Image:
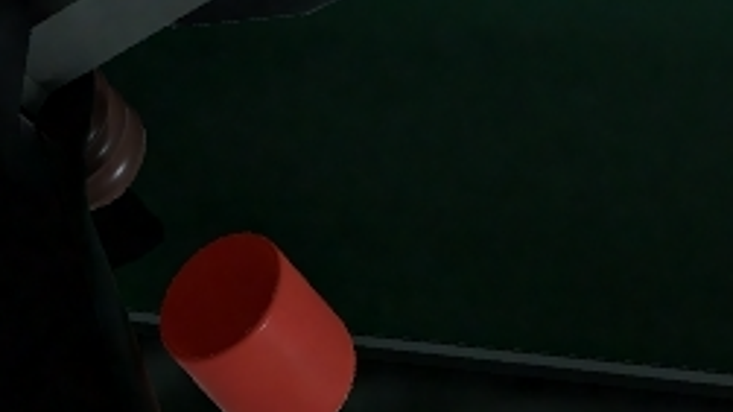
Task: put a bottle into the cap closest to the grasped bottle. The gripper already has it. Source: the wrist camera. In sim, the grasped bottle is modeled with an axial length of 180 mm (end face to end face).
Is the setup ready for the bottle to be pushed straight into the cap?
No. Swing the bottle's back end 14° away from the viewer, pivoting on its leading end. Shift the bottle 8.8 mm toward the viewer. Then slide it straight in.

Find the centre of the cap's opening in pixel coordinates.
(217, 293)

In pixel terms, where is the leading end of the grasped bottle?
(95, 159)

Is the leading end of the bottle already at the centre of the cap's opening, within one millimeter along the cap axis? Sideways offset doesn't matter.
No

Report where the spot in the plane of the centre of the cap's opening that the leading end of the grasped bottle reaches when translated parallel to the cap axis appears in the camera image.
(196, 272)
